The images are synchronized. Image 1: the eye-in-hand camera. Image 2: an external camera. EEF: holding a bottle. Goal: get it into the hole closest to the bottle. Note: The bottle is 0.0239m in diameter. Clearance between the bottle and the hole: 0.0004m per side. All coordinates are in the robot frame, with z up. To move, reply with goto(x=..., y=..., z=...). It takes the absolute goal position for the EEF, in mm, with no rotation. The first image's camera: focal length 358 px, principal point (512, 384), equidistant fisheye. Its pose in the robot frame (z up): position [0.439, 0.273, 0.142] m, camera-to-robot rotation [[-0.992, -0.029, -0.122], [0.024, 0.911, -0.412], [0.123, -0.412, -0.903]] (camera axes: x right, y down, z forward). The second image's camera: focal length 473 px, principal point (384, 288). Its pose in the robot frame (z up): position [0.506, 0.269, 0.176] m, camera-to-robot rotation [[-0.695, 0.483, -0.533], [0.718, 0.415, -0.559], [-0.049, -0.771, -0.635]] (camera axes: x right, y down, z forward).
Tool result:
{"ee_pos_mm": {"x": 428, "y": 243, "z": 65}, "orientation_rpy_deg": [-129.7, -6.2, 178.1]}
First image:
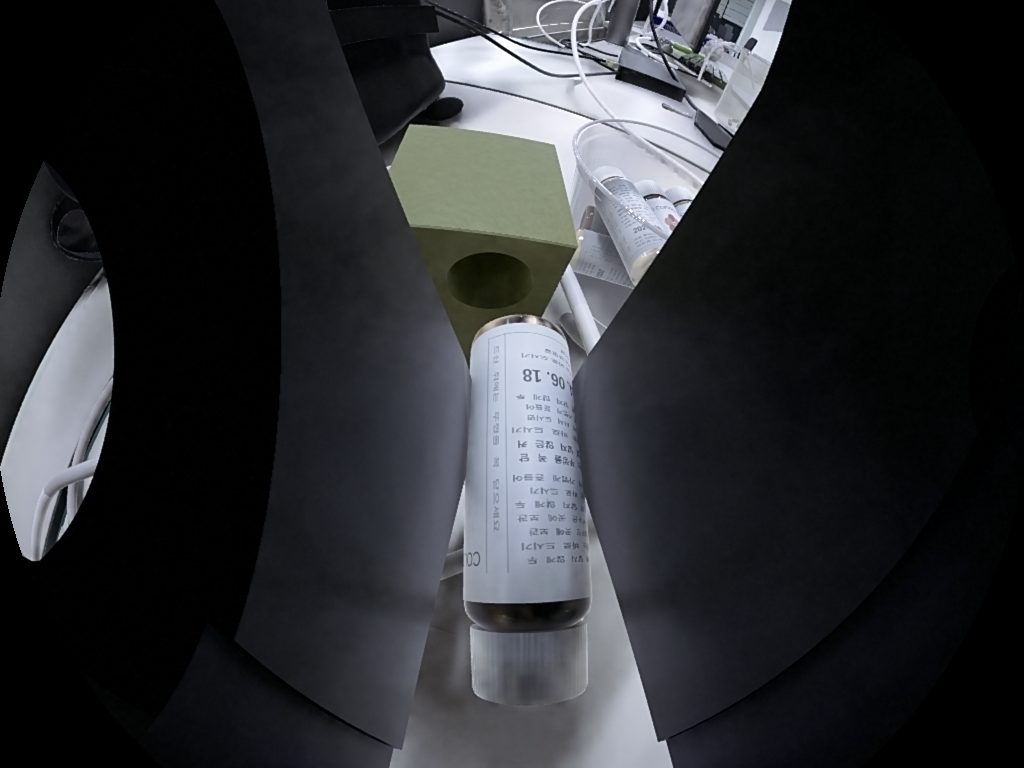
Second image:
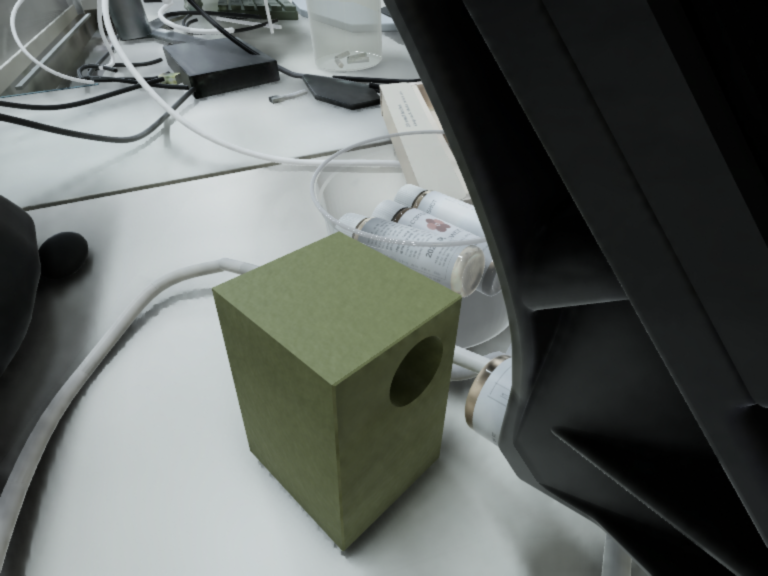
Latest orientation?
[-129.7, -6.2, 178.1]
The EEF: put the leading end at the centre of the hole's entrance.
goto(x=436, y=223, z=64)
